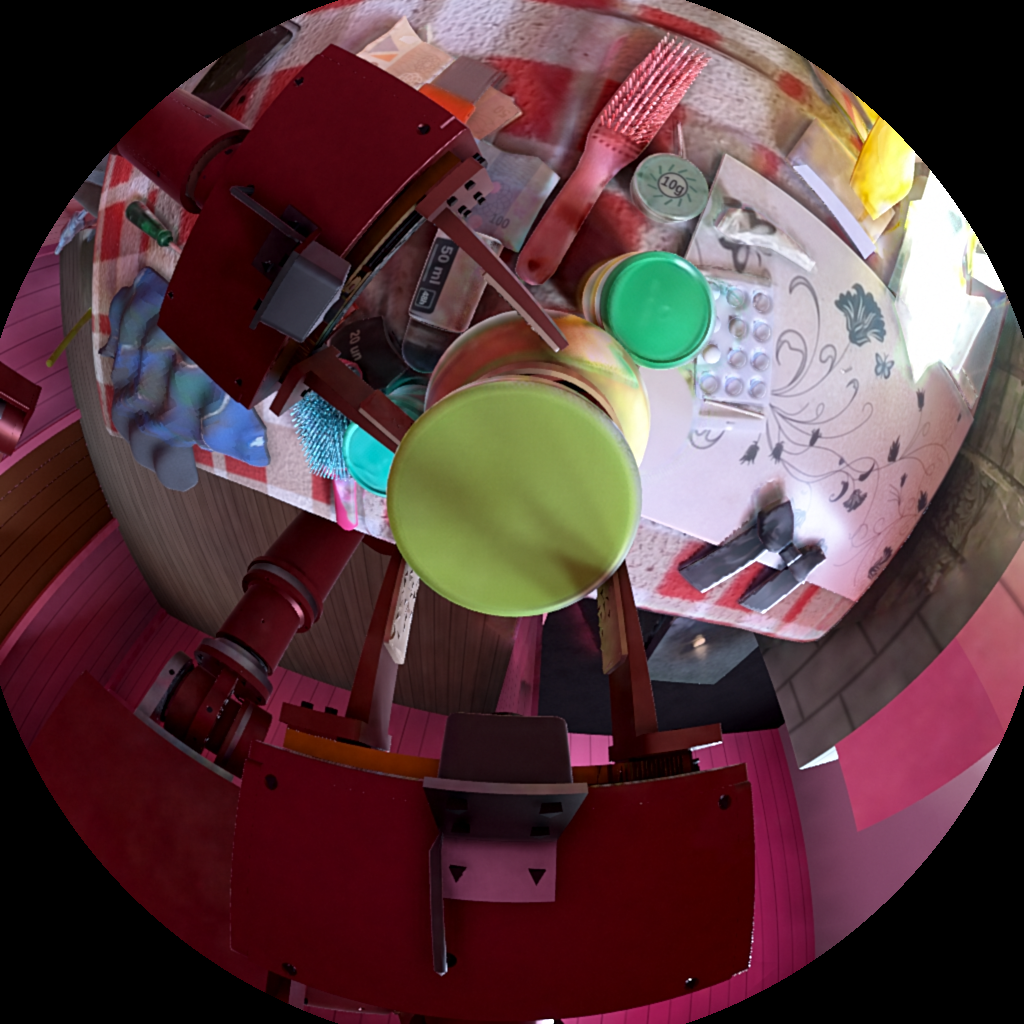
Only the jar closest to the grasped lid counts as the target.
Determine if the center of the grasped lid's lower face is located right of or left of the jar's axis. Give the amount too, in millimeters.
Left, 5 mm

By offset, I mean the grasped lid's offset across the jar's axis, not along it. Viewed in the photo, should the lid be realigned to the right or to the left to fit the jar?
Right

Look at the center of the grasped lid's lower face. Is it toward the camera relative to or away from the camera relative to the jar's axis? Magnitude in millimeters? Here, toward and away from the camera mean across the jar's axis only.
Away, 2 mm

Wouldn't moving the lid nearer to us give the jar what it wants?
Yes

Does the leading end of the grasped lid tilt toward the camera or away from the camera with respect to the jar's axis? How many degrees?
Away, 10°

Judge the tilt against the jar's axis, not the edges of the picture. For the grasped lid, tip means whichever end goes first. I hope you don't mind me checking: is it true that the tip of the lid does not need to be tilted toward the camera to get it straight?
No

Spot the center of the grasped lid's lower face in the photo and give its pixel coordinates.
x=514, y=496

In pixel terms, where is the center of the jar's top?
x=532, y=463

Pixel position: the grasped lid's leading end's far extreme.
x=502, y=592

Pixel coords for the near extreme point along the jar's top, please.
x=546, y=368

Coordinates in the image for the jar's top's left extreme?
x=438, y=450

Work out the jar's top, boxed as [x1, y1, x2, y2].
[438, 368, 627, 538]

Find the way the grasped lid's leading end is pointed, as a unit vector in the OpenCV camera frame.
[0.01, -0.41, 0.91]

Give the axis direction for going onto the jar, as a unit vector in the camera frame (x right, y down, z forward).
[0.10, -0.55, 0.83]

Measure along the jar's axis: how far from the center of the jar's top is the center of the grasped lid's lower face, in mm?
25 mm

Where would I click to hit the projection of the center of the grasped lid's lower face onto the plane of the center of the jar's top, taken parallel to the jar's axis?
x=519, y=464
